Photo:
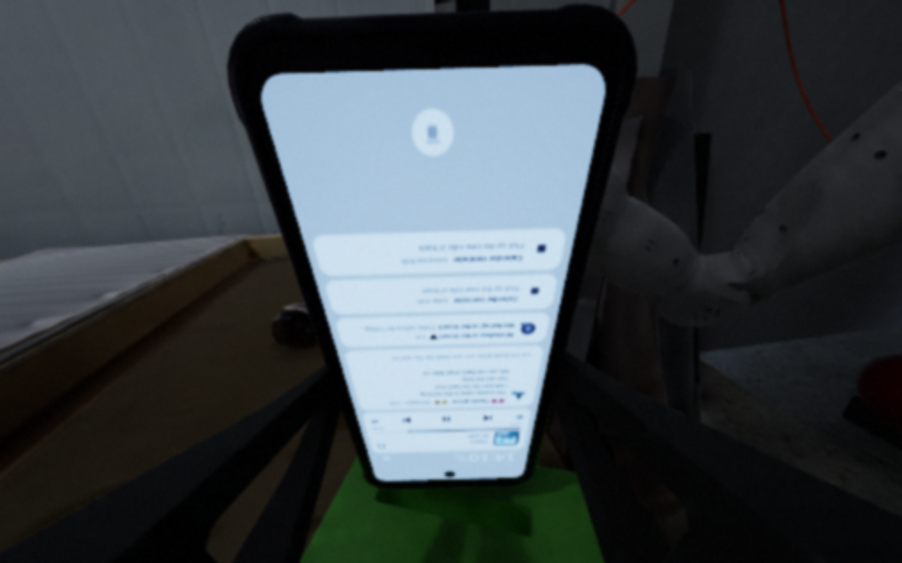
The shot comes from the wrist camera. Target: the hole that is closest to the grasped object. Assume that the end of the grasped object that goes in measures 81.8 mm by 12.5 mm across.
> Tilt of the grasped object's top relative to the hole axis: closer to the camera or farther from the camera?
Closer
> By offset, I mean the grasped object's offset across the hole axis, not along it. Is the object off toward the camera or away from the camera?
away from the camera
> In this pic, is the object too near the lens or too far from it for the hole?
Too far
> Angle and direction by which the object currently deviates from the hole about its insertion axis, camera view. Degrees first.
13° counterclockwise
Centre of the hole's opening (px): [451, 504]
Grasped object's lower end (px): [450, 477]
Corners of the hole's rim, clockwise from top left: [384, 476], [532, 507], [533, 538], [373, 501]
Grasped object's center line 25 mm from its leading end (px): [448, 449]
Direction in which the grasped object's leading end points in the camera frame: [0.03, 0.86, 0.51]
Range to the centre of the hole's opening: 18.7 cm
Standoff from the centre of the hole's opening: 18.8 mm
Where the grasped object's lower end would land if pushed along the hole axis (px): [451, 500]
